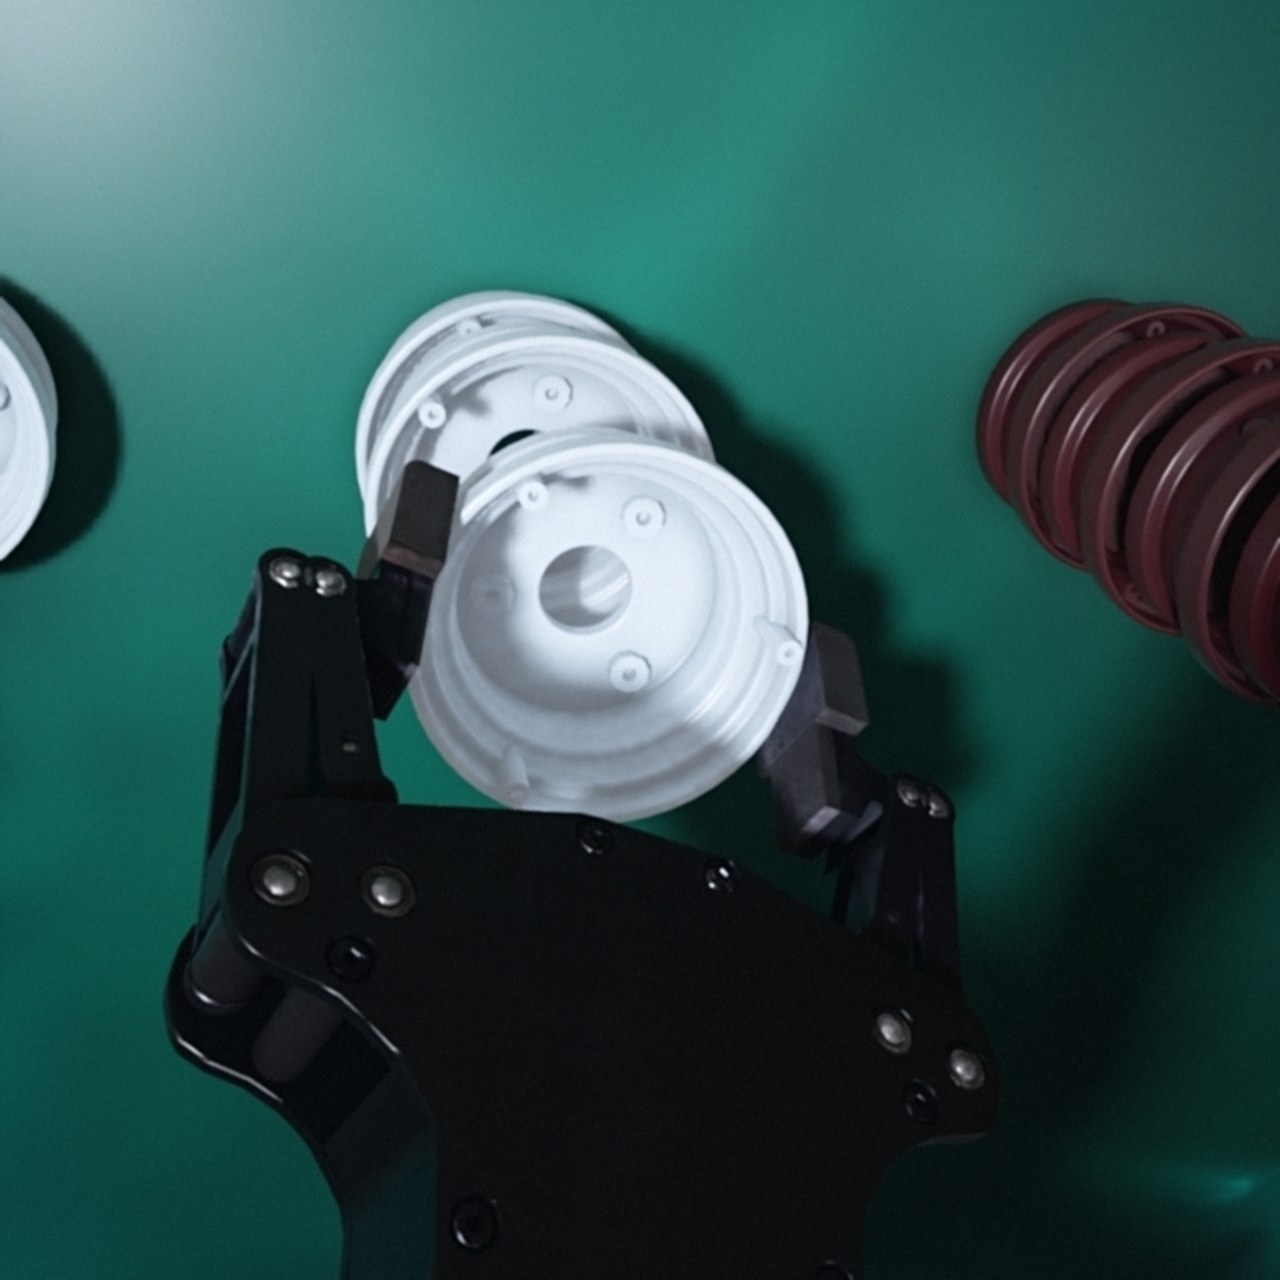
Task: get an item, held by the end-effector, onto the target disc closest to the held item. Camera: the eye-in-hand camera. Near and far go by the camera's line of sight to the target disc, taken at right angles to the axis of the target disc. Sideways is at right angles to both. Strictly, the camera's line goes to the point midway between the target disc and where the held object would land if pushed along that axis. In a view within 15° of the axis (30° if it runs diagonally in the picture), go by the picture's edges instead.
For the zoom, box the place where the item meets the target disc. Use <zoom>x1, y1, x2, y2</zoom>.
<zoom>90, 90, 880, 880</zoom>
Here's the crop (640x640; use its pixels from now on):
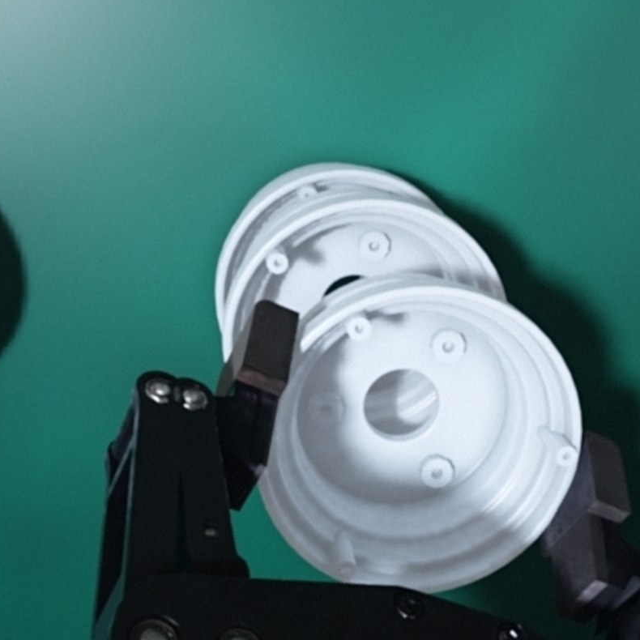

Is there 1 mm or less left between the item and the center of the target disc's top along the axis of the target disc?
no

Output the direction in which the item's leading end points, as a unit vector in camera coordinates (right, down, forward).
[-0.20, -0.37, 0.91]

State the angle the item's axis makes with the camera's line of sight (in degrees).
21

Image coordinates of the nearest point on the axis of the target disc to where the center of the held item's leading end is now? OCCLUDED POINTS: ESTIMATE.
(377, 358)

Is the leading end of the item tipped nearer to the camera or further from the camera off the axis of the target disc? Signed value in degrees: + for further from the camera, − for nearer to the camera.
5

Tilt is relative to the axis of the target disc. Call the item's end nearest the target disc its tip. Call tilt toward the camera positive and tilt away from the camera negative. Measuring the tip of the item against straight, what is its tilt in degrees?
-5°

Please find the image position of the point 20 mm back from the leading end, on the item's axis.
(416, 435)

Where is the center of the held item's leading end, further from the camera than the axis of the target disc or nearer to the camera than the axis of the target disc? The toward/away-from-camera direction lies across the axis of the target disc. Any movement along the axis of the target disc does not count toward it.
further

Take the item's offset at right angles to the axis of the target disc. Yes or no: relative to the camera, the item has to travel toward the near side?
Yes

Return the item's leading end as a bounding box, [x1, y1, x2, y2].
[268, 272, 523, 515]

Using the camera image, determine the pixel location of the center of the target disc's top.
(371, 345)

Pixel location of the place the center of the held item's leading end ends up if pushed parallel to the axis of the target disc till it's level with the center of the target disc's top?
(392, 386)
